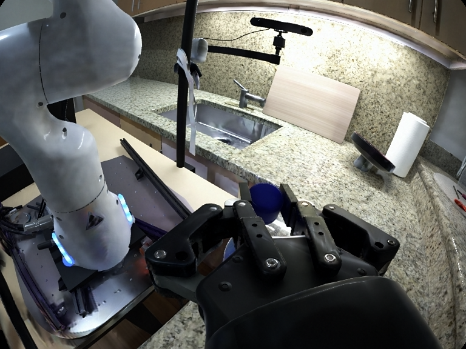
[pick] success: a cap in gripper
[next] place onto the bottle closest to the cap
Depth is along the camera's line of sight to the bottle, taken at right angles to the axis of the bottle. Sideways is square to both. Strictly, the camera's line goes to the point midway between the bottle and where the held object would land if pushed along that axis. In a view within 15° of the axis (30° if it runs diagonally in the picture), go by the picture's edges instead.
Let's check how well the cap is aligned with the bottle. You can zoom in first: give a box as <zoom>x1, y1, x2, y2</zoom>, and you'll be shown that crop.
<zoom>220, 160, 320, 260</zoom>
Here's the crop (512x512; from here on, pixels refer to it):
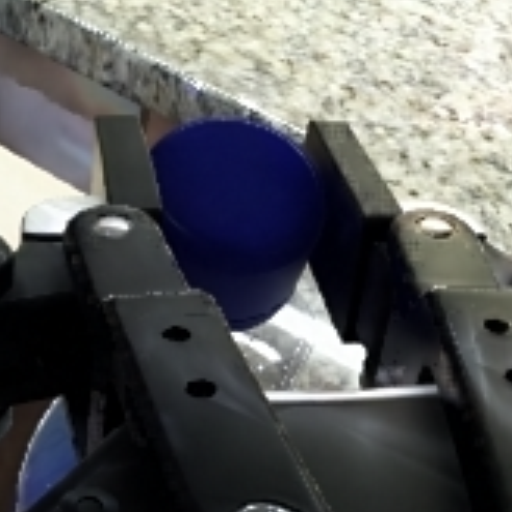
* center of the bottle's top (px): (250, 318)
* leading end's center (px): (213, 258)
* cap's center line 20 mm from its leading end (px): (234, 188)
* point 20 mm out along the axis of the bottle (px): (279, 240)
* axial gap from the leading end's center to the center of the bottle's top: 13.6 mm
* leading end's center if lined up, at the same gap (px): (270, 267)
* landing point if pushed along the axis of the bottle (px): (196, 310)
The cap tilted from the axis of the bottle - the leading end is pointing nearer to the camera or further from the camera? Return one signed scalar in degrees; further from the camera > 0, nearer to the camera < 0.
12
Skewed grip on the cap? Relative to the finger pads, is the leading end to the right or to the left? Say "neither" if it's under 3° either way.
neither
